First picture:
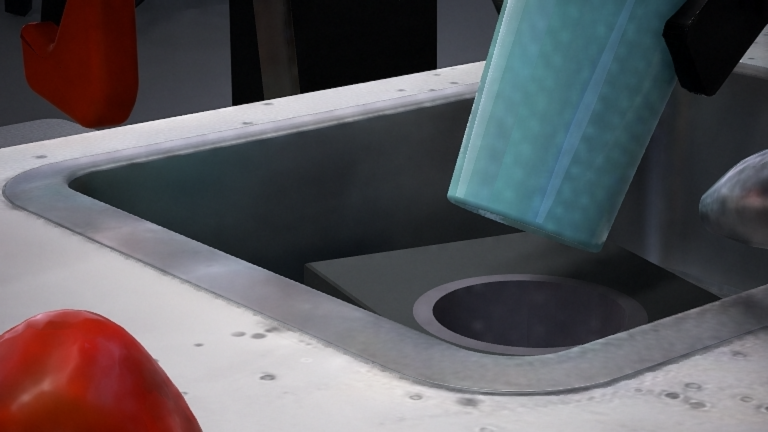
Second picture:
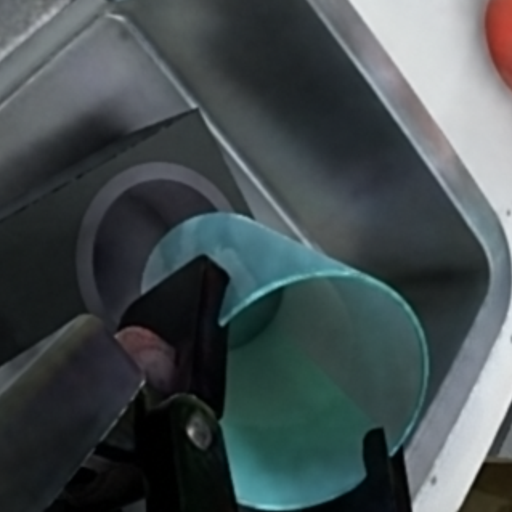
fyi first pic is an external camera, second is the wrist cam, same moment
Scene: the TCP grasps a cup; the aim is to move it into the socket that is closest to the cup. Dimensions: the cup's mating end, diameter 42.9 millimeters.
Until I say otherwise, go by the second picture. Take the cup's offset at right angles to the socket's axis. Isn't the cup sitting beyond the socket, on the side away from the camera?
Yes

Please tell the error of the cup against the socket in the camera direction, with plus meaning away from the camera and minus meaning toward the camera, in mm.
+2 mm

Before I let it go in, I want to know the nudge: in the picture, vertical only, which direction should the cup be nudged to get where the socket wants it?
Up

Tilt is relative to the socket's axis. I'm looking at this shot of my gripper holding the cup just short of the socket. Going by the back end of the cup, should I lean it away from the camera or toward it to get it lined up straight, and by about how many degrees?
Away from the camera, 19°

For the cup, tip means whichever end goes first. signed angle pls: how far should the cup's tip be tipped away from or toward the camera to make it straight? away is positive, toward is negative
-19°

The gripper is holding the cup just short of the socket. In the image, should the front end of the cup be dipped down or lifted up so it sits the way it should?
down
